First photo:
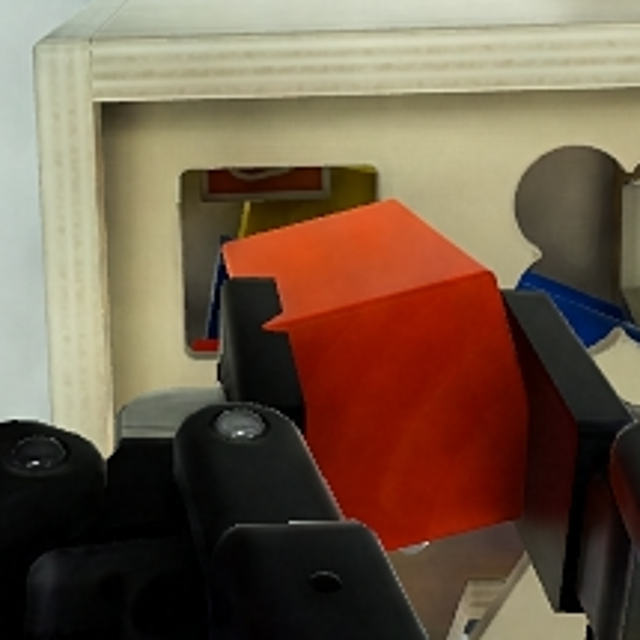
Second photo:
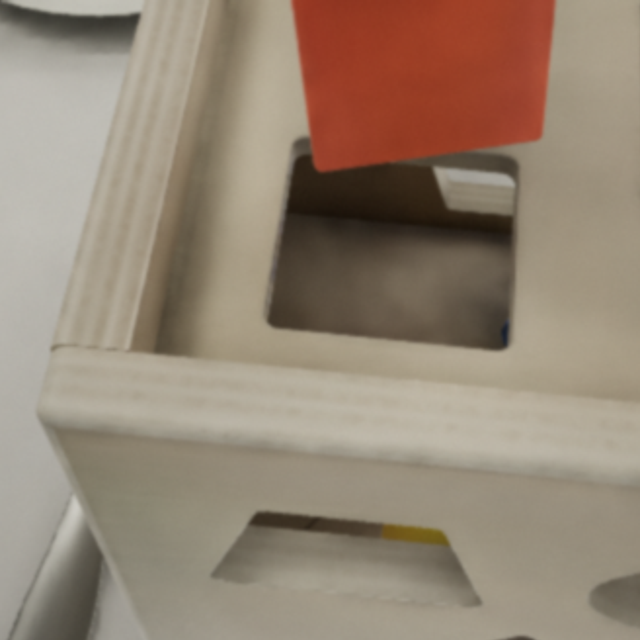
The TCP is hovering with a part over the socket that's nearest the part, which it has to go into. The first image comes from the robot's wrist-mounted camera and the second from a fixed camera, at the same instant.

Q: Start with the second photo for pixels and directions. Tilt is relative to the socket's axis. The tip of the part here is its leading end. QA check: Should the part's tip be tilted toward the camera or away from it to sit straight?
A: The tip should be tilted 4° away from the camera.

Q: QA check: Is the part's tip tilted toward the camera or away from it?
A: The tip is tilted 4° toward the camera.

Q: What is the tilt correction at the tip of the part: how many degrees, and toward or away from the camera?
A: 4° away from the camera

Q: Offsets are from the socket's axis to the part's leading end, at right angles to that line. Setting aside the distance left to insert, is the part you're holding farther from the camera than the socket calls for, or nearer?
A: Farther

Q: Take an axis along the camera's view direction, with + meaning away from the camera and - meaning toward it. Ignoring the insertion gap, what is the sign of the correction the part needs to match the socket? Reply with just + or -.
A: -

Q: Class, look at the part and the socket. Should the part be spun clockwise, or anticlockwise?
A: clockwise

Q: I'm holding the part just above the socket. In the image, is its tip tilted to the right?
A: Yes

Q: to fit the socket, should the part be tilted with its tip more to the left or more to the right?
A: left
